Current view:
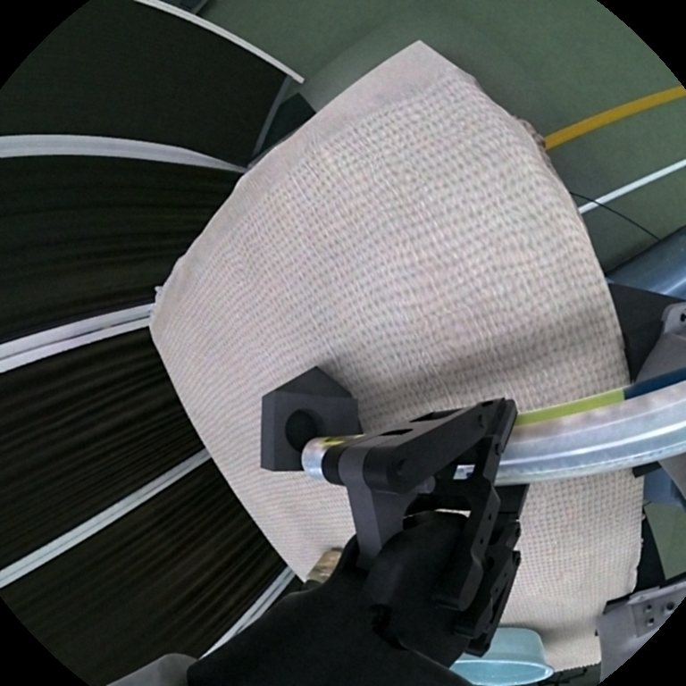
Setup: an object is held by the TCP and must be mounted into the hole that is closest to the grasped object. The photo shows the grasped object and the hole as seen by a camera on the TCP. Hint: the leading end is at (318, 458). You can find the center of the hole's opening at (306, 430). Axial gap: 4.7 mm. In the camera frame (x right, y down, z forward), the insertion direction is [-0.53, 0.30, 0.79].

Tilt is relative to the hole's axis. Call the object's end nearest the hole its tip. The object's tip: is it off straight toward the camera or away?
Toward, by 10°.
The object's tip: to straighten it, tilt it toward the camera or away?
Away, by 10°.
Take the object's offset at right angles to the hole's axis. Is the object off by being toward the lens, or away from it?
Away from the lens, 9.5 mm.
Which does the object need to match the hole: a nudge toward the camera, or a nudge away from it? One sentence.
It needs a nudge toward the camera.
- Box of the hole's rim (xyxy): [284, 408, 326, 453]
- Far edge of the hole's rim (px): (326, 431)
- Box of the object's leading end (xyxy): [300, 437, 334, 479]
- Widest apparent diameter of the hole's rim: 45 px
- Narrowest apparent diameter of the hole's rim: 41 px
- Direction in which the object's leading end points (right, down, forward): [-0.67, 0.27, 0.69]
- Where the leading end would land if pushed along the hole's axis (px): (316, 458)
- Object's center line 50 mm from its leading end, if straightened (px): (349, 460)
